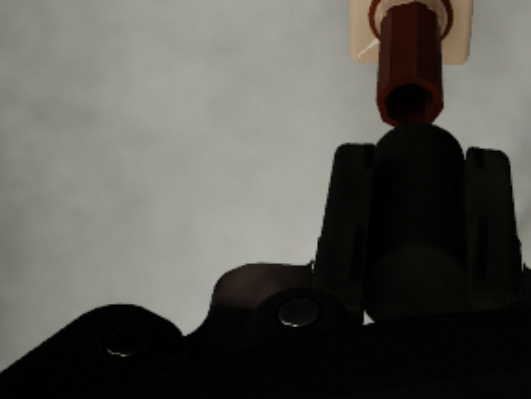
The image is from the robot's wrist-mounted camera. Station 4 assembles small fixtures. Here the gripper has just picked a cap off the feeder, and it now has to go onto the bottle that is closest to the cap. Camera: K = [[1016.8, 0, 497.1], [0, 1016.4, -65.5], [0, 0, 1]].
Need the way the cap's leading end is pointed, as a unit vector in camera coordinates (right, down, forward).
[-0.07, -0.35, 0.94]
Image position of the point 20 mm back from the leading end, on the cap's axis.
[416, 231]
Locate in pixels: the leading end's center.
[417, 162]
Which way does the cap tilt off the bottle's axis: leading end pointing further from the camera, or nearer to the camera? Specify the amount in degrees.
6° further
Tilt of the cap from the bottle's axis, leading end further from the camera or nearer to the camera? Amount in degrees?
6° further
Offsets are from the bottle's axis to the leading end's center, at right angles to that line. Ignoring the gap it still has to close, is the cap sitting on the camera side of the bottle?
No
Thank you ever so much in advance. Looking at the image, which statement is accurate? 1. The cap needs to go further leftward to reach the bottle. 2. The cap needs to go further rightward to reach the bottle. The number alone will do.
1
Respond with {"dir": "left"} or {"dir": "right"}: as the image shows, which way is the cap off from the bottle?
{"dir": "right"}
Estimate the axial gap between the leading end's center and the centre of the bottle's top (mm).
11.4
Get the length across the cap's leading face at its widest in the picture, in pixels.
94
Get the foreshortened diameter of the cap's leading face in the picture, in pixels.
80
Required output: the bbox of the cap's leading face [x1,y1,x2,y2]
[371, 121, 464, 202]
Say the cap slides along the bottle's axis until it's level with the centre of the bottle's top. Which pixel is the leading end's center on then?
[417, 124]
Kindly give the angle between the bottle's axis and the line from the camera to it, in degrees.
35
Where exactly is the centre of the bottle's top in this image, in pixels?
[409, 104]
